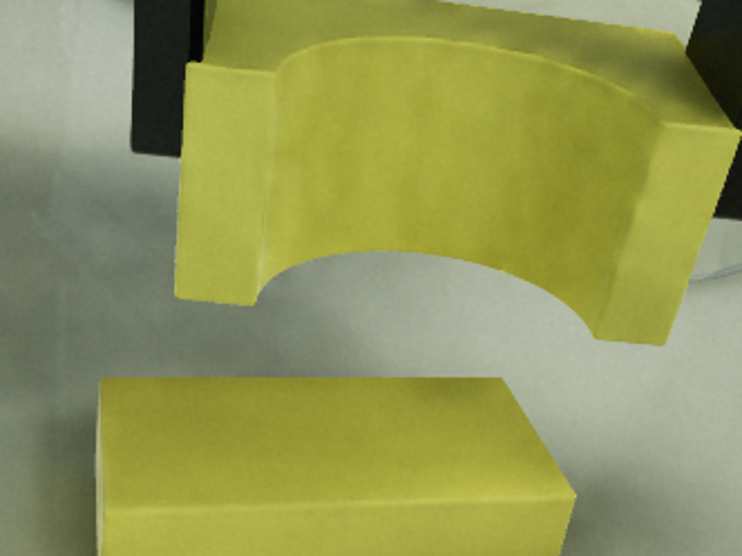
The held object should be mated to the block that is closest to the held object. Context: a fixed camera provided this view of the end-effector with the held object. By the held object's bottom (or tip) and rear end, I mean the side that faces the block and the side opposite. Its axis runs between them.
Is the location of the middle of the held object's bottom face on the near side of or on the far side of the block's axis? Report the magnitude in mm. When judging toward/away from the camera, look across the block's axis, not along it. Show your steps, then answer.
Bottom at (419, 258), block at (333, 433)
Gap along the axis ≈ 23.7 mm
Pushed straight on, it lands at (390, 411)
Its miss has a component of 31.2 px to the far side
Scale that way ≈ 4.08 px/mm
Offset = 31.2 / 4.08 = 7.6 mm
=> 7.6 mm to the far side
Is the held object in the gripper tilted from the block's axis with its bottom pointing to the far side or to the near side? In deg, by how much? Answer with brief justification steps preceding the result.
Bottom at (419, 258)
20 mm back along its center line: (446, 118)
If it were straight, that would be at (447, 110)
The difference has a component of 6.4 px to the near side
At about 2.4 px/mm, that's 6.4 / 2.4 = 2.7 mm
Its rear end leans asin(2.7 / 20) = 8° that way, so its bottom points to the far side
=> 8 degrees to the far side
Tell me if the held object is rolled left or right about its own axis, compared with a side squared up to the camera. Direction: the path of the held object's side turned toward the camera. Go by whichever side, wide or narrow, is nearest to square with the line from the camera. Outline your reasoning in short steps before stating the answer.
Across its bottom, its midline runs from (188, 234) to (640, 281)
Square to the camera, that would run from (195, 215) to (645, 302)
So it's rolled about 9° right
=> Right
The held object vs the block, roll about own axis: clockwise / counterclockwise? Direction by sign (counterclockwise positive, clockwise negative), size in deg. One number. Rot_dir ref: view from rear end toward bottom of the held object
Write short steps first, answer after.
Across its bottom, its midline runs from (188, 234) to (640, 281)
Matched to the block, that would run from (187, 259) to (626, 257)
So it's rolled about 11° clockwise
=> -11
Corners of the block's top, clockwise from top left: (97, 373), (504, 374), (581, 496), (101, 513)
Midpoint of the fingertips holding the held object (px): (438, 183)
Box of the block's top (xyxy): [97, 373, 581, 513]
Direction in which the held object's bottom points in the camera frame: [-0.15, 0.82, 0.55]
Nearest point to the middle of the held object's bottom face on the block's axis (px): (359, 274)
